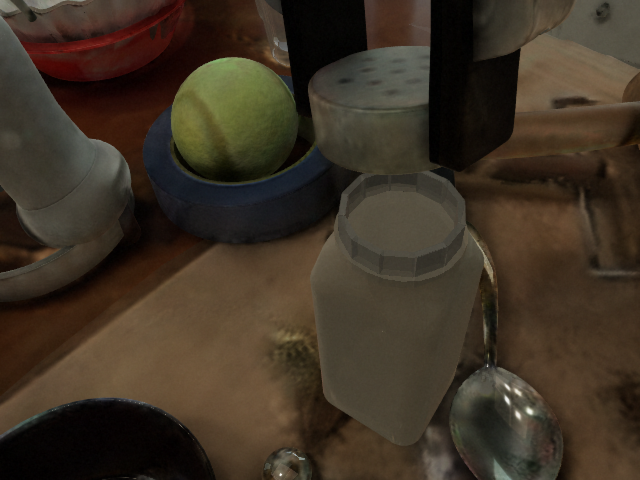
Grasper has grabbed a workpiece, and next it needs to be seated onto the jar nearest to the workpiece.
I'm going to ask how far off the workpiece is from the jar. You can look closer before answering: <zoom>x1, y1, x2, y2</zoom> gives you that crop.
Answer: <zoom>260, 30, 560, 330</zoom>
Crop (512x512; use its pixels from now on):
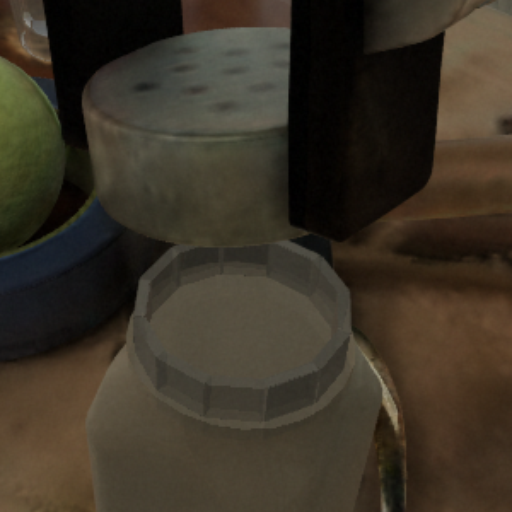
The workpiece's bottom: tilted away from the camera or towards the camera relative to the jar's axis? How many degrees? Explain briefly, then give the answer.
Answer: If it were straight, the workpiece would be seen about 50° from end-on
It's seen about 63° from end-on
Its rear end leans 63 - 50 = 13° away from the camera, so its bottom points towards the camera
Answer: towards, 13 deg
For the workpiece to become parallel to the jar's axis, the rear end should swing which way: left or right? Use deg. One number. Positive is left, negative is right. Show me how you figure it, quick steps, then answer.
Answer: Bottom at x=237, y=179
10 mm back along its center line: x=232, y=114
If it were straight, that would be at x=240, y=122
The difference has a component of 8.2 px left
At about 7.29 px/mm, that's 8.2 / 7.29 = 1.1 mm
Its rear end leans asin(1.1 / 10) = 6° that way, so its bottom points right
Answer: -6
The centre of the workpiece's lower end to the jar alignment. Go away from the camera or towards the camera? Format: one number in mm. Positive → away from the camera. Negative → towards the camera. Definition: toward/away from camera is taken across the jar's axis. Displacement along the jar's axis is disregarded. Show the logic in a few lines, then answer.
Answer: Bottom at x=237, y=179, jar at x=242, y=304
Gap along the axis ≈ 24.7 mm
Pushed straight on, it lands at x=229, y=298
Its miss has a component of 5.0 px away from the camera
Scale that way ≈ 4.45 px/mm
Offset = 5.0 / 4.45 = 1.1 mm
Answer: -1.1
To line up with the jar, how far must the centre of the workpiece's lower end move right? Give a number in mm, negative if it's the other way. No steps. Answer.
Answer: 2.1
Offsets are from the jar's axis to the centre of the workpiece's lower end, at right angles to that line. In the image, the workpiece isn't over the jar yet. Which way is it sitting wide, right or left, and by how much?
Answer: Left, 2.1 mm
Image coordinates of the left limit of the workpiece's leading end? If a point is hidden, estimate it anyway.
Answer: x=97, y=187
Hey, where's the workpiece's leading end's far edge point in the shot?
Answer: x=244, y=119
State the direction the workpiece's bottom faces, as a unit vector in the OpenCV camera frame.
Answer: [0.13, 0.80, 0.58]
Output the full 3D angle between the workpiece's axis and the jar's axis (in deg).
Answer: 14 deg
